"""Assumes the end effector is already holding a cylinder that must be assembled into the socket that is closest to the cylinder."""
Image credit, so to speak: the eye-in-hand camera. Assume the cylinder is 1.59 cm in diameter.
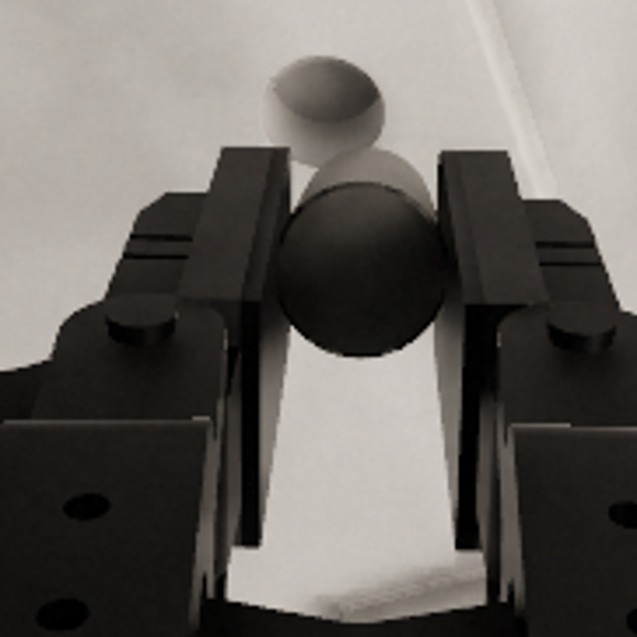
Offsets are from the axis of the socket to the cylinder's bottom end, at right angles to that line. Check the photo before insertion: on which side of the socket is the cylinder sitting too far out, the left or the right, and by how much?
The right, 6.9 mm
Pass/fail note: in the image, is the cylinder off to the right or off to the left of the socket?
Off to the right
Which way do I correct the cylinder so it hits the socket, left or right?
left
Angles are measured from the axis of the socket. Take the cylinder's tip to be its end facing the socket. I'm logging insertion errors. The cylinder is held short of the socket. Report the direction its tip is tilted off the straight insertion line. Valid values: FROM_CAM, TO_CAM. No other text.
FROM_CAM
